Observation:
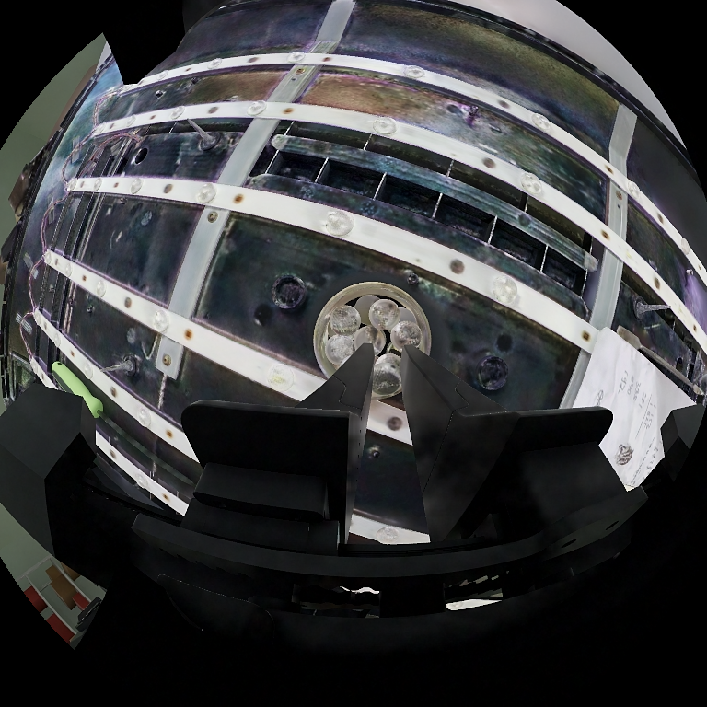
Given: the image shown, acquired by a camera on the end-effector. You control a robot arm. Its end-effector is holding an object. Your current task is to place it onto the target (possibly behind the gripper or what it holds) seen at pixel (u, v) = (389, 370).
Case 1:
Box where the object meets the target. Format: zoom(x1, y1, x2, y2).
zoom(310, 320, 410, 420)
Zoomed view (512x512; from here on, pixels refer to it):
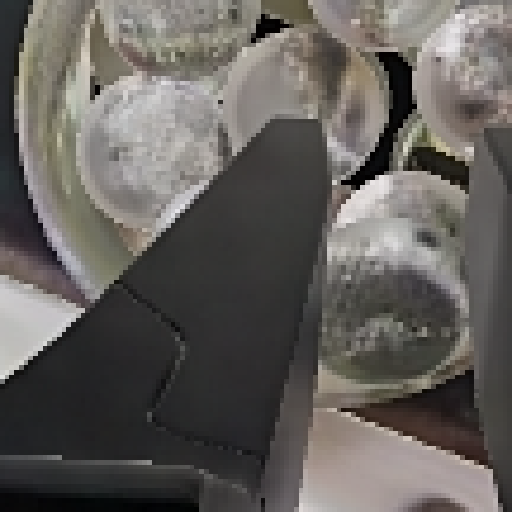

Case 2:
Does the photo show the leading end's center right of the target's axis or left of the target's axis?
left

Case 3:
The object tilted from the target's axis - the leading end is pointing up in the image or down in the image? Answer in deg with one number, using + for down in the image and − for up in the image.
-20

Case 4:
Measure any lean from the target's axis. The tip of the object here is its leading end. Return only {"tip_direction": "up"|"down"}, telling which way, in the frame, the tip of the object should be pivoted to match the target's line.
{"tip_direction": "down"}

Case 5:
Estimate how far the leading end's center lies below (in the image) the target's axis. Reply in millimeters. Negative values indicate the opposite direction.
+0.6

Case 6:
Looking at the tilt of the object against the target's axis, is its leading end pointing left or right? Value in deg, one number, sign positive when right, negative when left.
-3
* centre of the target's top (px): (410, 256)
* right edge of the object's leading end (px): (477, 296)
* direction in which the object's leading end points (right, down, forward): [0.04, -0.42, 0.91]

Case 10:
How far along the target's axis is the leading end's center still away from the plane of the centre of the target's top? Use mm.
Hard to tell when looking along the axis: roughly 9 to 24 mm. A look from the side would settle it.
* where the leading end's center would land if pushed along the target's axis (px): (380, 262)
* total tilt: 20 degrees
